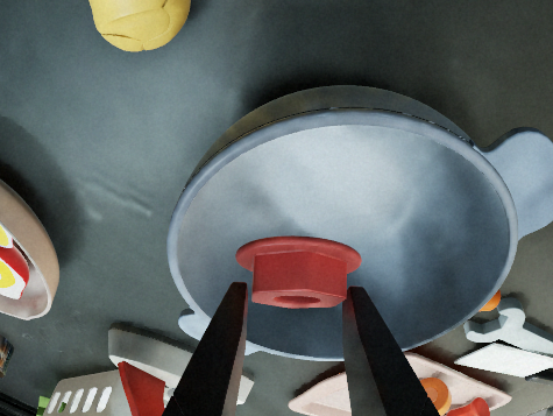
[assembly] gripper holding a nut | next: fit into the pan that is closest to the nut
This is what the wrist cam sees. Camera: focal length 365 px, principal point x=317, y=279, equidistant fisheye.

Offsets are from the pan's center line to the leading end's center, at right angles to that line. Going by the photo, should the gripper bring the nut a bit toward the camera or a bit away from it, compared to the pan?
A bit away from the camera, 22 mm.

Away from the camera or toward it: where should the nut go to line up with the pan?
Away from it

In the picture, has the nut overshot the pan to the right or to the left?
It has overshot to the left.

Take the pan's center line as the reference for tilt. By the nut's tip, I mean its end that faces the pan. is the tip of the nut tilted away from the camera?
no

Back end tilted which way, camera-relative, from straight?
Away from the camera.
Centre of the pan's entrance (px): x=345, y=281
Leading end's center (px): x=298, y=256
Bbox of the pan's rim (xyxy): [177, 125, 507, 358]
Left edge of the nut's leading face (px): x=237, y=255
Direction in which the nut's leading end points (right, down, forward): [0.02, -0.97, 0.23]
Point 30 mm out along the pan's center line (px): x=351, y=361
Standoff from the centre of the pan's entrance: 8 mm
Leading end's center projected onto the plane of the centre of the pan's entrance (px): x=299, y=235
